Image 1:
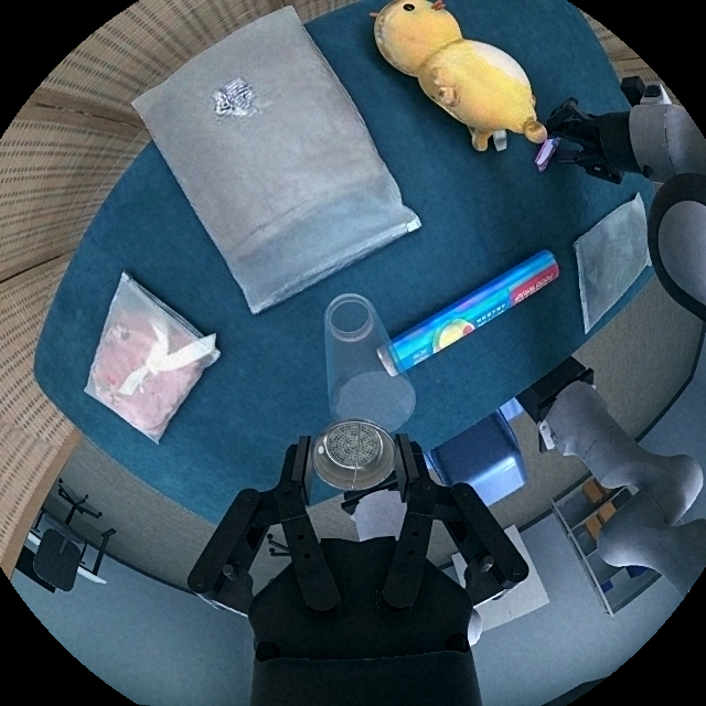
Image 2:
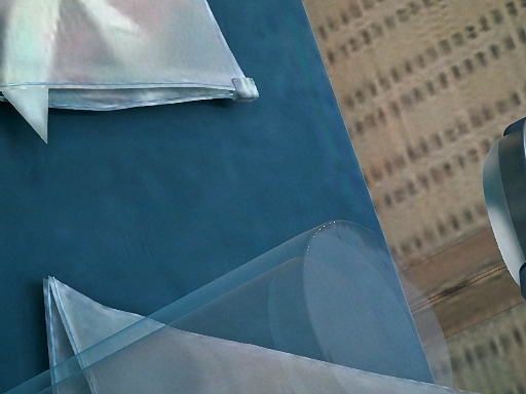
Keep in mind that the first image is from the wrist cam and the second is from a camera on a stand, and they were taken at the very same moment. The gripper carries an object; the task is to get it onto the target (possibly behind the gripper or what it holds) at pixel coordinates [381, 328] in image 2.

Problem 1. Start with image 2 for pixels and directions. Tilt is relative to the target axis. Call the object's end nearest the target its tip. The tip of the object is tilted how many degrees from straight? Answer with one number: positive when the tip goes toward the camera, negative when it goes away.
+13.8°
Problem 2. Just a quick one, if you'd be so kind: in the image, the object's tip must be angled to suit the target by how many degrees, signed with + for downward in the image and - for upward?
+9.7°
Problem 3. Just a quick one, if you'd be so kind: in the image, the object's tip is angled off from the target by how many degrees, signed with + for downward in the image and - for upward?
-9.7°
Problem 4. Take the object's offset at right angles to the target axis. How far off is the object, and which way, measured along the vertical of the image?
10.3 mm toward the top
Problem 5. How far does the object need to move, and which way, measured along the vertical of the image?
10.3 mm toward the bottom
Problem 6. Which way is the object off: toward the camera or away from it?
Away from the camera, 17.3 mm.
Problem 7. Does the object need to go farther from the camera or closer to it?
Closer to the camera, by 17.3 mm.
